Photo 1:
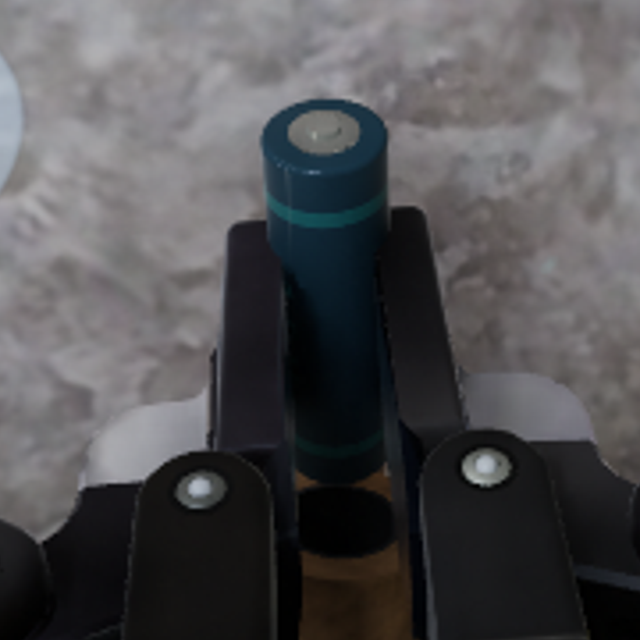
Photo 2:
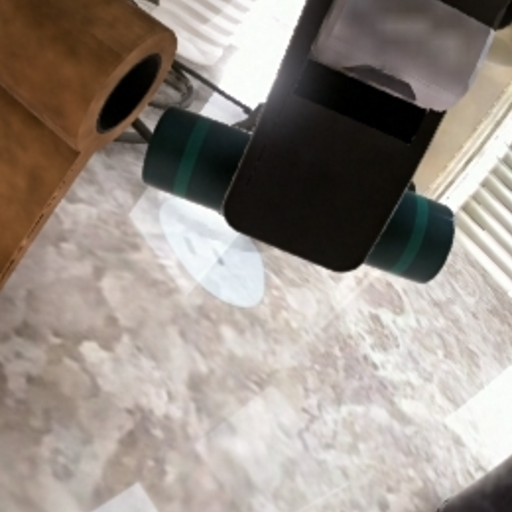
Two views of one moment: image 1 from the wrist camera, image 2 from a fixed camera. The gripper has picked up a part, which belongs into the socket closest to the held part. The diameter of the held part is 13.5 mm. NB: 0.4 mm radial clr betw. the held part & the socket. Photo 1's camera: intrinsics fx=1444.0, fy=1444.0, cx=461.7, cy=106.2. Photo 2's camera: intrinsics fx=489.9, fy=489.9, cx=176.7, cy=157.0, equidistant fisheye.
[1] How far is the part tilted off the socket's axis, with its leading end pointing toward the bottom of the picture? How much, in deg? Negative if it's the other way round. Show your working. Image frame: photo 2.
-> Leading end at (154, 143)
50 mm back along its center line: (439, 246)
If it were straight, that would be at (392, 333)
The difference has a component of 97.1 px toward the top of the picture
At about 6.13 px/mm, that's 97.1 / 6.13 = 15.8 mm
Its back end leans asin(15.8 / 50) = 18° that way, so its leading end points toward the bottom of the picture
Final answer: 18
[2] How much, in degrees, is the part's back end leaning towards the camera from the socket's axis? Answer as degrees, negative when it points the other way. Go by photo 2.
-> 0
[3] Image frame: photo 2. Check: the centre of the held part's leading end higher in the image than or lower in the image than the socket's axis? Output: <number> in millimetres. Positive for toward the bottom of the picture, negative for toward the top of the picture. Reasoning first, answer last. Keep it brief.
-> Leading end at (154, 143), socket at (129, 94)
Gap along the axis ≈ 7.9 mm
Pushed straight in, it lands at (118, 114)
Its miss has a component of 22.7 px toward the bottom of the picture
Scale that way ≈ 6.16 px/mm
Offset = 22.7 / 6.16 = 3.7 mm
Final answer: 3.7
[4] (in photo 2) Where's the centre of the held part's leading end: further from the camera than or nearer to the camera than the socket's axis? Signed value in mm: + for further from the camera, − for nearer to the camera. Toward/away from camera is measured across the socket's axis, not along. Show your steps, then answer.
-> Photo 2: leading end at (154, 143), socket at (129, 94)
Photo 1: leading end at (339, 446), socket at (338, 519)
Let g be the gap along the axis, d the offset away from photo 2's camera, and s the offset downward in photo 2
s ≈ 3.7 mm
In photo 2 it looks 8.0 mm out along the axis: 0.95 g + 0.31 d - 0.01 s = 8.0
In photo 1 it looks -0.7 mm across the axis (right is positive): -0.96 d + 0.28 s = -0.7
Solving: g = 7.9 mm, d = 1.8 mm
Final answer: 1.8
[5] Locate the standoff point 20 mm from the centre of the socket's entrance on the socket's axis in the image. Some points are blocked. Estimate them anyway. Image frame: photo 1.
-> (352, 377)
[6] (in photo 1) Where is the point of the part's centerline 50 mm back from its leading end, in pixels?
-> (323, 127)
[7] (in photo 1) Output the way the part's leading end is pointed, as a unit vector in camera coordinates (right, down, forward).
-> [-0.02, 0.81, 0.58]
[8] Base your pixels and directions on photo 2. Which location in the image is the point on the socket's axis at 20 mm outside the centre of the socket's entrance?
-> (228, 171)
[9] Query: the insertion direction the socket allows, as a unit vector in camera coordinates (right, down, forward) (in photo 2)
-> [-0.77, -0.62, 0.15]
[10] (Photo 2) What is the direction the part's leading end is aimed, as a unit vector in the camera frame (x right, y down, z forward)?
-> [-0.93, -0.34, 0.14]
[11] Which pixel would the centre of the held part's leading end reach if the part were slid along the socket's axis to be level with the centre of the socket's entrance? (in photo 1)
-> (334, 500)
